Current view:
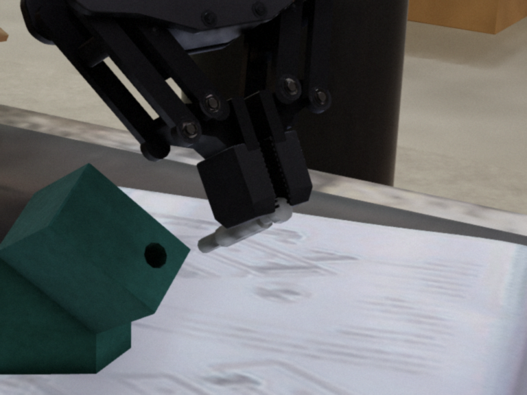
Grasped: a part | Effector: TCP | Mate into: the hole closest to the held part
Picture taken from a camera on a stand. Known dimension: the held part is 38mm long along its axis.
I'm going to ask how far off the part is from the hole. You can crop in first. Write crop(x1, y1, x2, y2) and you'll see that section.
crop(100, 180, 300, 380)
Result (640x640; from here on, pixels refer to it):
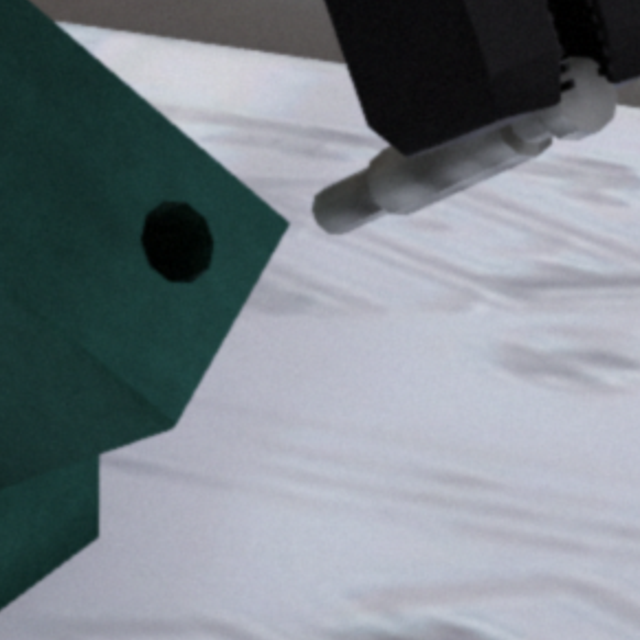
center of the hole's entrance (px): (177, 241)
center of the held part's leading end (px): (333, 211)
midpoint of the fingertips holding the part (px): (557, 166)
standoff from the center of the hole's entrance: 17.4 mm
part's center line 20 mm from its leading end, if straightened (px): (466, 157)
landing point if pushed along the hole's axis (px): (225, 254)
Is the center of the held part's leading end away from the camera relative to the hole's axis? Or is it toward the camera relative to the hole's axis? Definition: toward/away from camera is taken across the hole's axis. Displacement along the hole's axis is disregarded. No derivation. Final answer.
away
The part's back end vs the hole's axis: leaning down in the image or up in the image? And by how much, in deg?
up, 1.8°
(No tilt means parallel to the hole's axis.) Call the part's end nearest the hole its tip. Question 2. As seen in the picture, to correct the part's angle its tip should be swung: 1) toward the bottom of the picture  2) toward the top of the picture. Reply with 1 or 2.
2
